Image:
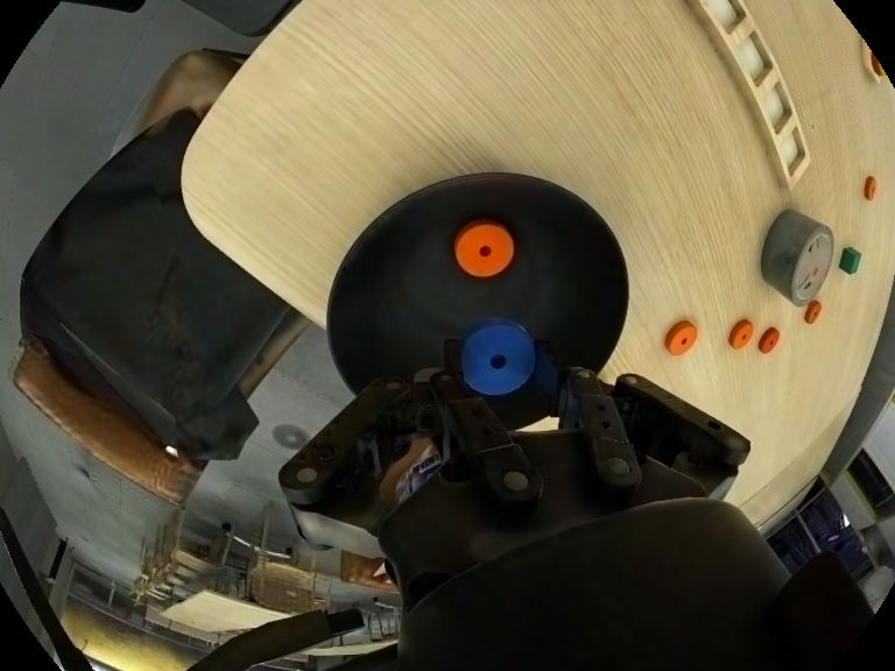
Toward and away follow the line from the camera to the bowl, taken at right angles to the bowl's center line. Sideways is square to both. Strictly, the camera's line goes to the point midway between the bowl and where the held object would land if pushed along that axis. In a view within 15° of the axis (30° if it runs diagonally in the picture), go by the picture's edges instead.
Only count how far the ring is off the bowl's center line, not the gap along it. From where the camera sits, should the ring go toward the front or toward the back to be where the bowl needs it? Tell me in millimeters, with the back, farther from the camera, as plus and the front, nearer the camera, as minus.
+1.7 mm
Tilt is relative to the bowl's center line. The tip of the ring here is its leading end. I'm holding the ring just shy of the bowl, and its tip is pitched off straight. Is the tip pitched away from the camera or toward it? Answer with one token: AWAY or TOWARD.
AWAY
